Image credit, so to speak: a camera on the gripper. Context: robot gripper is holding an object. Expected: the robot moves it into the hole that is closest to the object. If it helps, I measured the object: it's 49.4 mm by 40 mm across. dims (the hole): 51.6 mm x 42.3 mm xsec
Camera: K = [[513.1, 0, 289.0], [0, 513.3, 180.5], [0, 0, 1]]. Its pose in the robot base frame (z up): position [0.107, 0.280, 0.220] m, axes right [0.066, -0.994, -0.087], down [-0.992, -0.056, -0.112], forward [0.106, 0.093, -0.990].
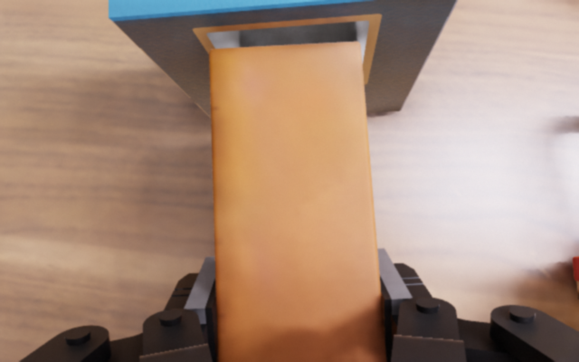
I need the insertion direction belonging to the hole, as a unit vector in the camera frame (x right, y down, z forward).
[-0.04, -0.99, 0.12]
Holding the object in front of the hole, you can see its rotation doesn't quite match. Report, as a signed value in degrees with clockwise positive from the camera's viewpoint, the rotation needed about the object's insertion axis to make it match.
-5.0 degrees
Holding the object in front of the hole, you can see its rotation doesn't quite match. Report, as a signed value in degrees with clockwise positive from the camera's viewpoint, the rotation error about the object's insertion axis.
+5.0 degrees
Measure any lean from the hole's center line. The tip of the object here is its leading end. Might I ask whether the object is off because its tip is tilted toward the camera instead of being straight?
No
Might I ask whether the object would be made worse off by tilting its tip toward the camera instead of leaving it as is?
No
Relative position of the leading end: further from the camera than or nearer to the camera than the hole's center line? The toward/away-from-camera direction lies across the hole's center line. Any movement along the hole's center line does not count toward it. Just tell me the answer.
further
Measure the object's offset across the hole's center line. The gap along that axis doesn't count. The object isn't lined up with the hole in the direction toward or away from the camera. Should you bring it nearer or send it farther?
Nearer
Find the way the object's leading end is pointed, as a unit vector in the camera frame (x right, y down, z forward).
[-0.05, -0.98, 0.17]
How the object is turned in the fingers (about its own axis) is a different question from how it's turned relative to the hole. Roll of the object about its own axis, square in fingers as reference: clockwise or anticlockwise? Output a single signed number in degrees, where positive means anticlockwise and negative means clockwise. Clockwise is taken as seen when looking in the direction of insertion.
-0.3
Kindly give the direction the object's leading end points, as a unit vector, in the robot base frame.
[0.99, 0.12, -0.05]
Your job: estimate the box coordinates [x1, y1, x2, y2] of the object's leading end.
[208, 39, 360, 106]
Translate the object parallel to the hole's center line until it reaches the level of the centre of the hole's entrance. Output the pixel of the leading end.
(285,64)
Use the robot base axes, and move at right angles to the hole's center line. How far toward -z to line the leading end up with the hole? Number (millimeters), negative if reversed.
-1.9
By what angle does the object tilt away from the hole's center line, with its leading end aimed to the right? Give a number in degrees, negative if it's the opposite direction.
-0.7
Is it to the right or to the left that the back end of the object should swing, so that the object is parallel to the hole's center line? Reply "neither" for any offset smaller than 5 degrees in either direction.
neither
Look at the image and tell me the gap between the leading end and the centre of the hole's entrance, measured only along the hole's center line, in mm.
4.4 mm
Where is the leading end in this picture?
(285,77)
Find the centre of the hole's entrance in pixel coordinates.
(294,61)
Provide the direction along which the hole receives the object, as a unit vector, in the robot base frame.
[0.99, 0.11, 0.00]
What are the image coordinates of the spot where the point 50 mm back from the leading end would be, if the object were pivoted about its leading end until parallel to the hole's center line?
(292,240)
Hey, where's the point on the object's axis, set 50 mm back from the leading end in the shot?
(294,240)
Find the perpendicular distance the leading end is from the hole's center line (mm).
3.6 mm
